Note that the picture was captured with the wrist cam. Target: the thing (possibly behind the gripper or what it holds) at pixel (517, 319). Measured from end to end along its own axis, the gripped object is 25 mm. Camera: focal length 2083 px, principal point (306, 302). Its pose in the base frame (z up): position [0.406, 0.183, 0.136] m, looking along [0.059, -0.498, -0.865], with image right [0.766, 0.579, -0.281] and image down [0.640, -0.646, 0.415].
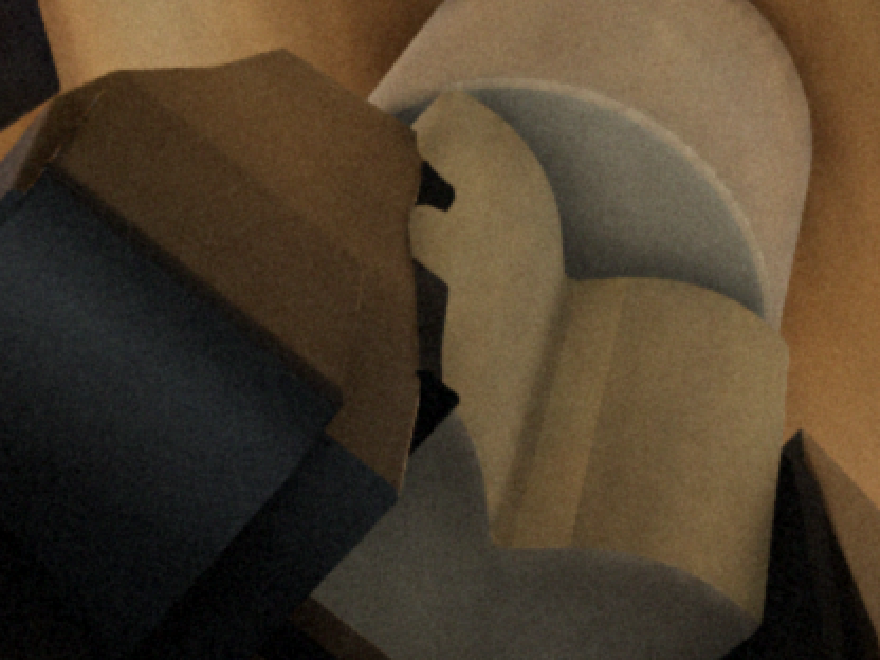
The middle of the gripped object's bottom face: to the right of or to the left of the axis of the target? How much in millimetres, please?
0.4 mm left
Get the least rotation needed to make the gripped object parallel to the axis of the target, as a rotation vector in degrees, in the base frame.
[-2, -5, 0]
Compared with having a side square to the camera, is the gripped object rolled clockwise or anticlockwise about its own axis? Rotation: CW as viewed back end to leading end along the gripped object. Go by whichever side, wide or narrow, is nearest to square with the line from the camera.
Clockwise
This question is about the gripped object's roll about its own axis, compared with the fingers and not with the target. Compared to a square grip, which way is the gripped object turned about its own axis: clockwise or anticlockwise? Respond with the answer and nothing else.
Anticlockwise
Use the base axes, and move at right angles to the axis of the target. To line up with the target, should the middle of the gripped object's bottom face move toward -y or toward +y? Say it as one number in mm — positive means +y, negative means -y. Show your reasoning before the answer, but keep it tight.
Move to the right ≈ 0.4 mm, along [0.95, 0.30, 0.00]
Move away from the viewer ≈ -1.9 mm, along [0.30, -0.95, 0.00]
y: 0.4 × 0.3 + -1.9 × -0.95 = 1.9 mm
So: 1.9
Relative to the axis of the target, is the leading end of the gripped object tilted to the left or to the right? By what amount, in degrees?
4° left
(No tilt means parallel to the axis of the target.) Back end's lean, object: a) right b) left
a
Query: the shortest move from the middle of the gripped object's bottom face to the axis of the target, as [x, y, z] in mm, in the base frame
[-0.2, 1.9, 0.0]
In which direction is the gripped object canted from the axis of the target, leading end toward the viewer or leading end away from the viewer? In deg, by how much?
3° toward
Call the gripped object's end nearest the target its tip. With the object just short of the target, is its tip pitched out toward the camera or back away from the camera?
Out toward the camera
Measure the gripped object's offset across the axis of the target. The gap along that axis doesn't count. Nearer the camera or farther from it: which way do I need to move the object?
Nearer the camera.
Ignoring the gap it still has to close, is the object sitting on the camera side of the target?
No
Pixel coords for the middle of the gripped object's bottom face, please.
(491, 355)
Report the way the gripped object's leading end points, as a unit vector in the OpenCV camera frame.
[0.23, -0.49, 0.84]
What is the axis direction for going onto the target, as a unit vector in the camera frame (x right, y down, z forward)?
[0.28, -0.42, 0.87]
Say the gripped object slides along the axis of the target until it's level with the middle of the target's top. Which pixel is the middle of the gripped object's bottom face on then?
(498, 342)
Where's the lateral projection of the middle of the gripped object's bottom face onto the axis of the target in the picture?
(510, 332)
